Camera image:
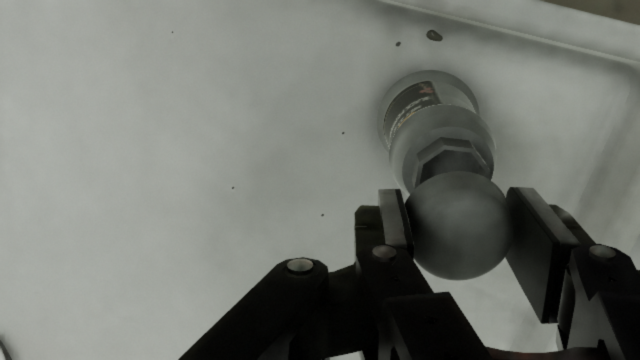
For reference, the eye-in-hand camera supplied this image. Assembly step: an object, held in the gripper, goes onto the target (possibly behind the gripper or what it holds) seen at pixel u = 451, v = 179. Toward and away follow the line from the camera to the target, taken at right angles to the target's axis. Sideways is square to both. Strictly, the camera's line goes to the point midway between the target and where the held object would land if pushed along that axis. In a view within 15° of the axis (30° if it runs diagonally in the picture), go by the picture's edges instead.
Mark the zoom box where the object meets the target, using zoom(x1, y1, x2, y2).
zoom(400, 90, 590, 280)
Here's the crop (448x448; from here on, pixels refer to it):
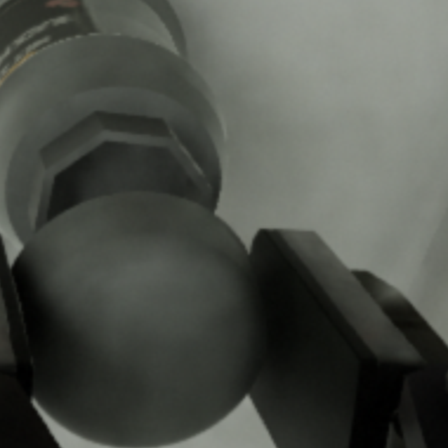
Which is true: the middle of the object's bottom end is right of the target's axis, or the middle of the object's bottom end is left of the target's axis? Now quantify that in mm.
3.6 mm left
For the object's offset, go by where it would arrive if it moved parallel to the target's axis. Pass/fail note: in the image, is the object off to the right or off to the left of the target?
Off to the left
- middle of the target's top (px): (122, 212)
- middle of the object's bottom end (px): (128, 307)
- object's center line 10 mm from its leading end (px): (143, 349)
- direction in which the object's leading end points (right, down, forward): [0.03, -0.42, 0.91]
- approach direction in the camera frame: [0.05, -0.39, 0.92]
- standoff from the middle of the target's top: 25.7 mm
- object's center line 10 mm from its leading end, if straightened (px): (142, 346)
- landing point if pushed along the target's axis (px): (98, 223)
